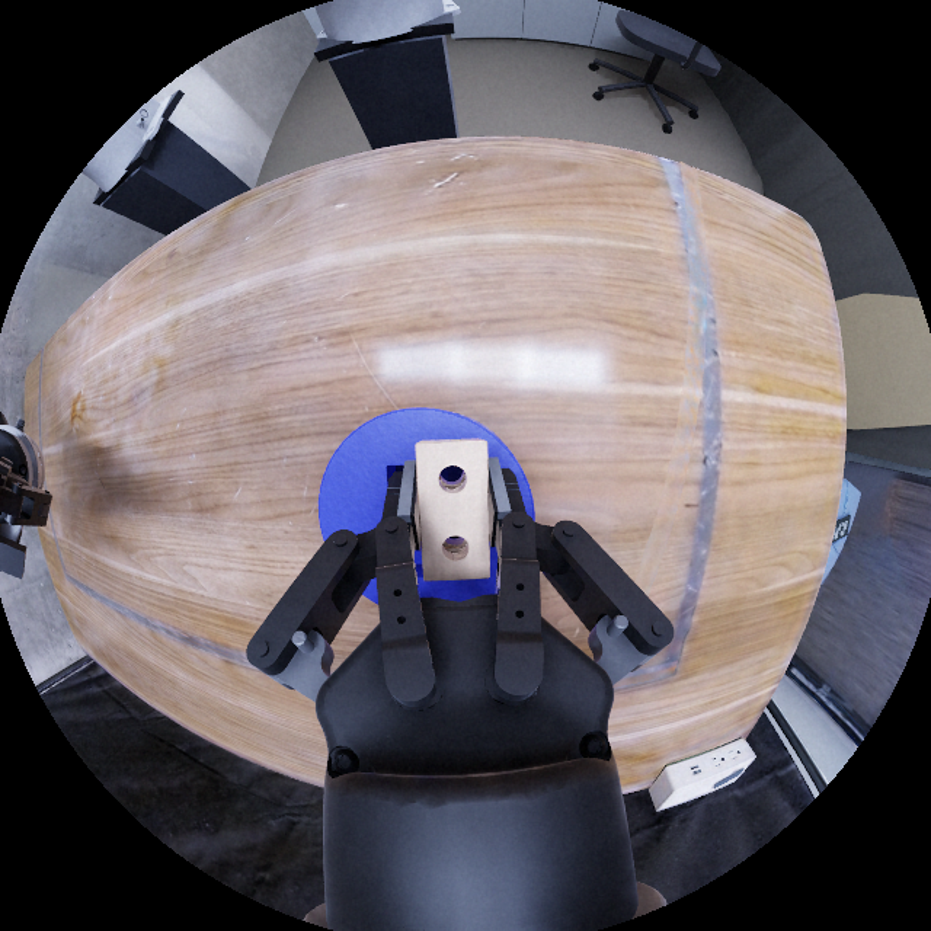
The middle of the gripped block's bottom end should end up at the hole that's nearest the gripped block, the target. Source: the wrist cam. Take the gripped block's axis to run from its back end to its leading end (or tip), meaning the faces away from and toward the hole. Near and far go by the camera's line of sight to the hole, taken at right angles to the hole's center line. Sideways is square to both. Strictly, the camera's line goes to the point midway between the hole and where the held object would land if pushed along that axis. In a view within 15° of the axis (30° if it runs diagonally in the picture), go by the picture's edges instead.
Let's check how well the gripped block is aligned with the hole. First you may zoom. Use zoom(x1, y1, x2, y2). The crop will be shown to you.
zoom(320, 360, 580, 620)
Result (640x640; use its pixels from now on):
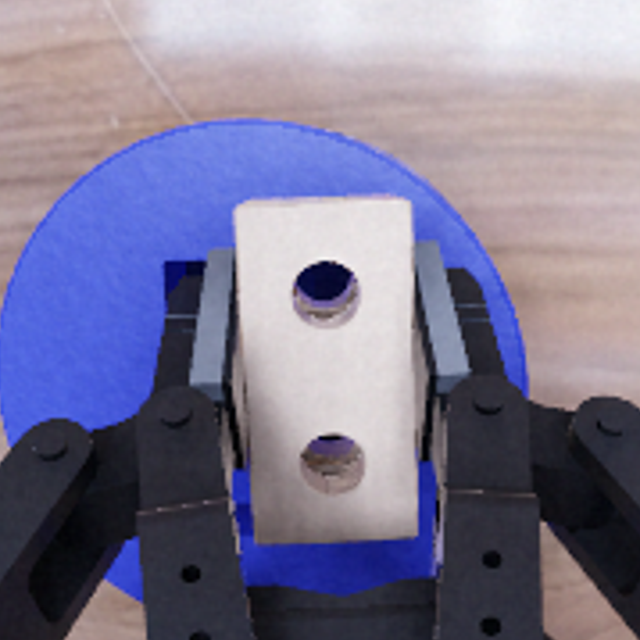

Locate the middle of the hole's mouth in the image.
[245, 404]

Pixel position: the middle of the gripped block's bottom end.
[325, 345]

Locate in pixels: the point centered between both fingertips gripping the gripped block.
[325, 303]

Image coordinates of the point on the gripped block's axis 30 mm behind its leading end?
[329, 382]

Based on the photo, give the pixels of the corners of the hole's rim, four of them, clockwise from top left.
[162, 260], [312, 256], [327, 536], [188, 533]

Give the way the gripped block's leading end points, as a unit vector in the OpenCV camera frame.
[-0.06, -0.11, 0.99]

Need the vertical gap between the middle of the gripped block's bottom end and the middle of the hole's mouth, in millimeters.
3.6 mm

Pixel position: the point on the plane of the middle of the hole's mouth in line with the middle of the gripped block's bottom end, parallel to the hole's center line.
[327, 341]

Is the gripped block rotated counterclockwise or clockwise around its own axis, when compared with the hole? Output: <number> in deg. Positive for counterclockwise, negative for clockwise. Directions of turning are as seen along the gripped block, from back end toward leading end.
-0.5

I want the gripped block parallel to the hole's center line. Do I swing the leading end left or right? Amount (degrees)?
right, 5.5°

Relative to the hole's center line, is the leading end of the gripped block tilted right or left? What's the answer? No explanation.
left

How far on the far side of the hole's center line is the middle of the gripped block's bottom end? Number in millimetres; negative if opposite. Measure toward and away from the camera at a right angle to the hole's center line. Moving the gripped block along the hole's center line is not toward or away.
-21.3

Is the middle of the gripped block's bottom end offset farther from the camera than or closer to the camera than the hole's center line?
closer

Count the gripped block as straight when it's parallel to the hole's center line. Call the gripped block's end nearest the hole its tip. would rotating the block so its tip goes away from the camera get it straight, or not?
no

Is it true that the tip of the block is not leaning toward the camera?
Yes
